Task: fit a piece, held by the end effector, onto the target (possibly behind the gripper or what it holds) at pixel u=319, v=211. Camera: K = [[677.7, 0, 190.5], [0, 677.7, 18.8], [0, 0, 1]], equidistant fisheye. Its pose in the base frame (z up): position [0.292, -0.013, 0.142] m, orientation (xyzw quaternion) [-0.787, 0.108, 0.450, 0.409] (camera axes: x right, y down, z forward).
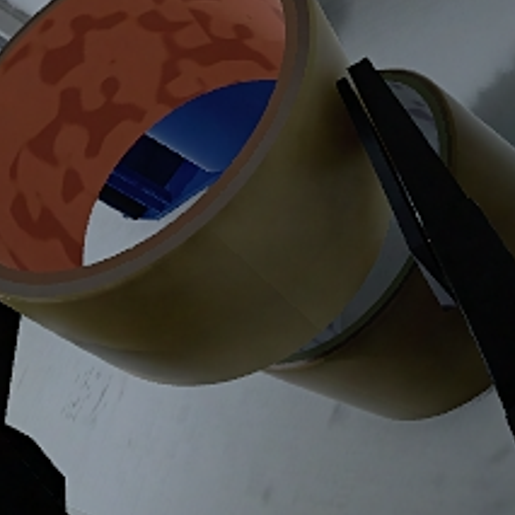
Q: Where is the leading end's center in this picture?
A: (215, 208)
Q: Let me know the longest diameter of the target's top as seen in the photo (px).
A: 340
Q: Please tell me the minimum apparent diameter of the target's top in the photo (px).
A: 190
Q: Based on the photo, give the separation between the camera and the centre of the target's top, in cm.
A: 17.2 cm
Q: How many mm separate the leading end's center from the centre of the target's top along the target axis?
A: 25.0 mm
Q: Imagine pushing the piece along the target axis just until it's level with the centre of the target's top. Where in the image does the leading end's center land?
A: (293, 251)
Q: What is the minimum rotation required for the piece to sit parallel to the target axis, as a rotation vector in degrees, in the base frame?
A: [-6, -25, 0]
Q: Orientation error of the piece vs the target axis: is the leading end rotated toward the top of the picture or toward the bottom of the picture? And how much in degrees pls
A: 11° down
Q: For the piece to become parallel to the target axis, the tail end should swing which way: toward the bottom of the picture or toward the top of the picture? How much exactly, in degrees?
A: 11° down
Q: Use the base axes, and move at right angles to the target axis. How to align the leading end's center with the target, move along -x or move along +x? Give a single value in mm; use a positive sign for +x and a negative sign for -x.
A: 8.2
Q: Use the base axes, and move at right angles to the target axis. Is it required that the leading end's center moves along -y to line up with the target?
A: No
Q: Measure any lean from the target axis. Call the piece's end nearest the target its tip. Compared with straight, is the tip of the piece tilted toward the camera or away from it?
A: The tip is tilted 24° away from the camera.
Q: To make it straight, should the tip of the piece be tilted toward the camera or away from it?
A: The tip should be tilted 24° toward the camera.
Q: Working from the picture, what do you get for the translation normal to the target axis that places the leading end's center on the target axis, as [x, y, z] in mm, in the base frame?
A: [8.2, 8.8, 0.0]
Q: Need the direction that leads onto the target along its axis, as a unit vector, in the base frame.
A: [0.00, 0.00, -1.00]
